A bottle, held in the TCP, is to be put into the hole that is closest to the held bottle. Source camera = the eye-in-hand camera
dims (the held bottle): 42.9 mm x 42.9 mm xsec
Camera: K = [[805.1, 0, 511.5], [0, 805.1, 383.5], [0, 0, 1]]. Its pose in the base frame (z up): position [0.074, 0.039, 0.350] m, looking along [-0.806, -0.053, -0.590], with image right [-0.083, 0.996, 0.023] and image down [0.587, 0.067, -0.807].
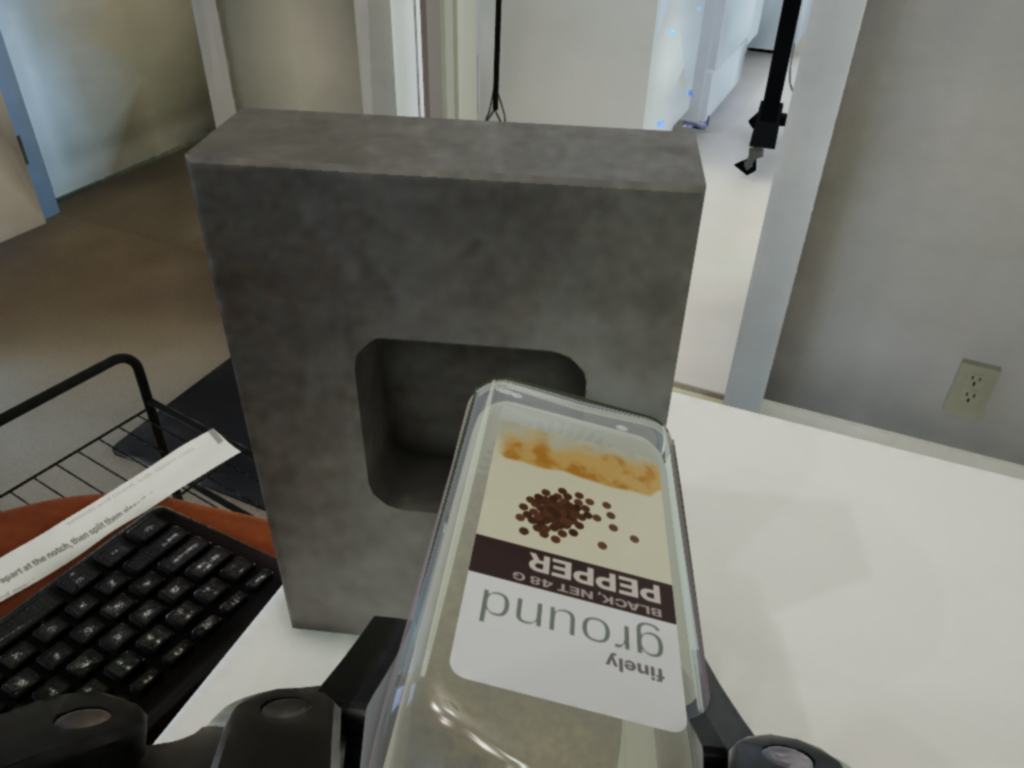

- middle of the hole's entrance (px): x=470, y=437
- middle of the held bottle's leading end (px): x=552, y=475
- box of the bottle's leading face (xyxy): [437, 365, 681, 571]
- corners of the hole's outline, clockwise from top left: x=350, y=335, x=590, y=353, x=574, y=526, x=371, y=507
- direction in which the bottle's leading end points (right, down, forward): [0.10, -0.48, 0.87]
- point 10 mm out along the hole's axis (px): x=462, y=469
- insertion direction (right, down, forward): [0.11, -0.58, 0.80]
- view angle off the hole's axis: 41°
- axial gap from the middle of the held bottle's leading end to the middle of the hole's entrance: 2.6 mm
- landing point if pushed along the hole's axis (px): x=553, y=467
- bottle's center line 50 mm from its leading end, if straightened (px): x=530, y=681
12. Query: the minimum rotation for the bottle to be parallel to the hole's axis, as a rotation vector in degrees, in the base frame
[0, 7, -1]
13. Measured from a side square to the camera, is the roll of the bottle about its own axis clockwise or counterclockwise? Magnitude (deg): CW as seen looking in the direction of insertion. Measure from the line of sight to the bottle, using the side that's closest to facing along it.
clockwise, 12°
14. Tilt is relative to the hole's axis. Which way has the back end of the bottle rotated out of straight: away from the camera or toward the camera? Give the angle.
Toward the camera, 7°
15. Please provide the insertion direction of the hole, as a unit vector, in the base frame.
[-1.00, 0.03, 0.00]
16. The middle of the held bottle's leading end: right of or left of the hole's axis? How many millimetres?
right, 18.7 mm
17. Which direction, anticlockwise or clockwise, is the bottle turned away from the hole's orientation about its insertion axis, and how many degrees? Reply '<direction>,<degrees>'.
clockwise,13
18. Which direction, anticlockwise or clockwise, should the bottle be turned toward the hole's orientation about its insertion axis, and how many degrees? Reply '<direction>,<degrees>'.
anticlockwise,13
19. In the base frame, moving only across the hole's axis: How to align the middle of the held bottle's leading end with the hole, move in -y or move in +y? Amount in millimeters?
-y, 18.1 mm
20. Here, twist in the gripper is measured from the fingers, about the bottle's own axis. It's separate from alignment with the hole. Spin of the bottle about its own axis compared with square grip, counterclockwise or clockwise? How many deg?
clockwise, 12°
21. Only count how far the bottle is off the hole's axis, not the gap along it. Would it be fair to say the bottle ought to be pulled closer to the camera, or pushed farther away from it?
pulled
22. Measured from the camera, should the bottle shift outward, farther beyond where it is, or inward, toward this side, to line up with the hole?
Inward
